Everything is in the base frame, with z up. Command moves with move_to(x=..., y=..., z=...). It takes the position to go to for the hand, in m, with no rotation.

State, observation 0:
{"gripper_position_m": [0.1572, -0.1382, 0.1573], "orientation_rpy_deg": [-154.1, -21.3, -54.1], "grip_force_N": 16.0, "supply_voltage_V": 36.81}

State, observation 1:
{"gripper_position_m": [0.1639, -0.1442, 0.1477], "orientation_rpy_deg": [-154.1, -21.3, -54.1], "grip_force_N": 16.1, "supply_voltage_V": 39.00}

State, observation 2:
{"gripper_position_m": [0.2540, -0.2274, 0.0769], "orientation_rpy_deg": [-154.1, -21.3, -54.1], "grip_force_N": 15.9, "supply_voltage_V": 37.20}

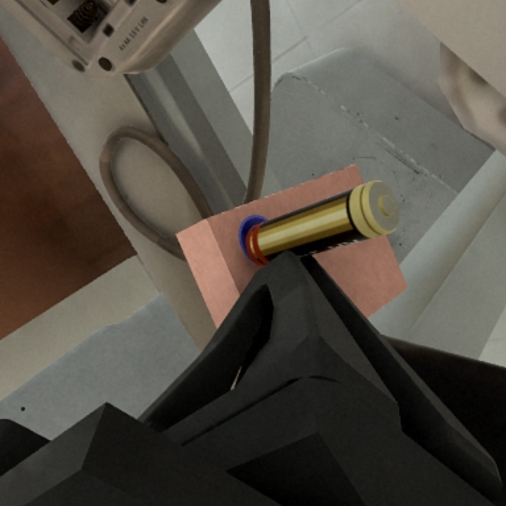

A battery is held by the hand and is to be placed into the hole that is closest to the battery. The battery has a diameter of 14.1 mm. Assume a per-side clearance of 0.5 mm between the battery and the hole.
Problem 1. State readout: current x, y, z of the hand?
[0.2540, -0.2274, 0.0769]
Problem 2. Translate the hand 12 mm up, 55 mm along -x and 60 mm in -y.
move_to(x=0.1990, y=-0.2874, z=0.0889)
